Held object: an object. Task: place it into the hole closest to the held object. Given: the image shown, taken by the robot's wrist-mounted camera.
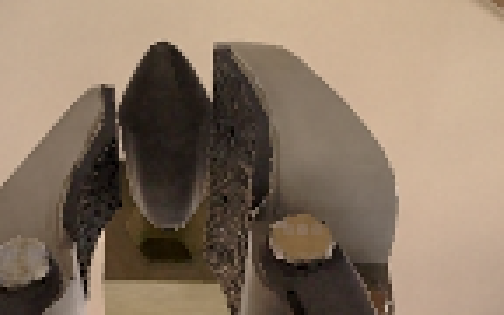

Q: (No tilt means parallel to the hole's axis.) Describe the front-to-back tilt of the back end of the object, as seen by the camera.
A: Leaning away from the camera
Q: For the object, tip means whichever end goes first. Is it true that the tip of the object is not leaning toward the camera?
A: No
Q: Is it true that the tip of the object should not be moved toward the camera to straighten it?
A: Yes
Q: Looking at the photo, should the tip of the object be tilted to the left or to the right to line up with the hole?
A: To the left.
